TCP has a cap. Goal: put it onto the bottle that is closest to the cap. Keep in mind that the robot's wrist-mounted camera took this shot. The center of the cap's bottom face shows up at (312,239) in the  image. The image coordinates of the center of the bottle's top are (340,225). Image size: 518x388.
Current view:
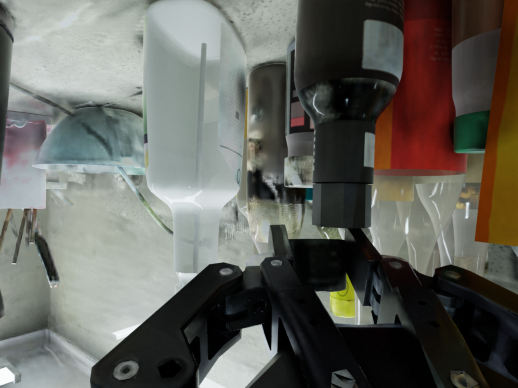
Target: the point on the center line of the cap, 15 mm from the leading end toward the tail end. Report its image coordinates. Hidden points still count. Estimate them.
(312,269)

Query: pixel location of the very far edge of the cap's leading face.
(313,240)

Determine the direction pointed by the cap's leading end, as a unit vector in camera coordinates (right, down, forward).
[0.00, -0.99, 0.17]

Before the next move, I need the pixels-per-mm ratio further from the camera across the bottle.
0.2

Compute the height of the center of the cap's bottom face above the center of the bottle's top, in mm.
7.8 mm

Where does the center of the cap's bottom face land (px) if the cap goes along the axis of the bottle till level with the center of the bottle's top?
(312,224)

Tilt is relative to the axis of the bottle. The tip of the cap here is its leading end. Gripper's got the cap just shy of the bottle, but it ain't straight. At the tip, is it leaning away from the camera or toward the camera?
Away

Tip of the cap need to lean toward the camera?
Yes

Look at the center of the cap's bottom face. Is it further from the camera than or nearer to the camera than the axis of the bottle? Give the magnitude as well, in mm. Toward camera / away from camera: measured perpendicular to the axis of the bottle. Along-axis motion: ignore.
Hard to tell from this view: somewhere between 5.0 mm nearer and 19.0 mm further. A closer look or another angle would help.
